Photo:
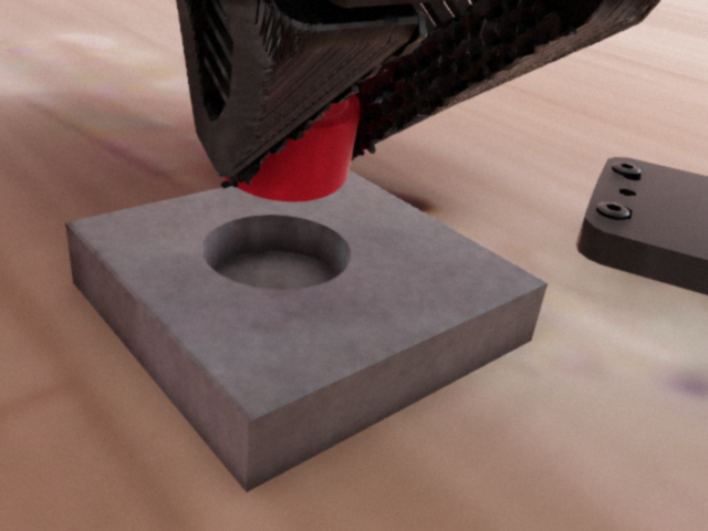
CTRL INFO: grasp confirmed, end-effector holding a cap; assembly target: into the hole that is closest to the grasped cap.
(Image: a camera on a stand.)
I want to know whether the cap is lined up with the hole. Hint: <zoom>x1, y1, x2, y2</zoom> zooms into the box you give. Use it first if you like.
<zoom>100, 0, 410, 310</zoom>
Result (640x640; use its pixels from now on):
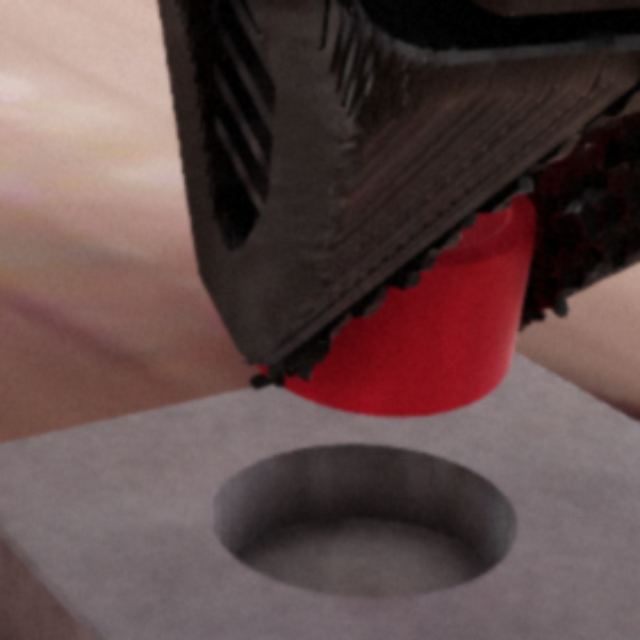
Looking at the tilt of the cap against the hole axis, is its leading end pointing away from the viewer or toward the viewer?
Away
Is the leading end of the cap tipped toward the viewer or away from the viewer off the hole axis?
Away
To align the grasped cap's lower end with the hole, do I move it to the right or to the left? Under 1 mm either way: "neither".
neither
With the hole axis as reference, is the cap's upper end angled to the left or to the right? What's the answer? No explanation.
Right
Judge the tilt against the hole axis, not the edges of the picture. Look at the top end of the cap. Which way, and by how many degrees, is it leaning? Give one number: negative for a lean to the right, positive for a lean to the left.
-3°
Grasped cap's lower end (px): (376, 339)
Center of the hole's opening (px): (366, 514)
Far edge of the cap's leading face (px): (380, 271)
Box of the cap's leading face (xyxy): [237, 269, 511, 419]
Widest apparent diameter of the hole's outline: 307 px
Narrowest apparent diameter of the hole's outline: 152 px
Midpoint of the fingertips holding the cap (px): (366, 300)
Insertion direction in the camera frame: [-0.10, 0.85, 0.51]
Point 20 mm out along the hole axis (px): (373, 365)
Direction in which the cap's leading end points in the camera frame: [-0.17, 0.76, 0.63]
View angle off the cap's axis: 58°
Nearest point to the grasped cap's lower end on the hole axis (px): (374, 341)
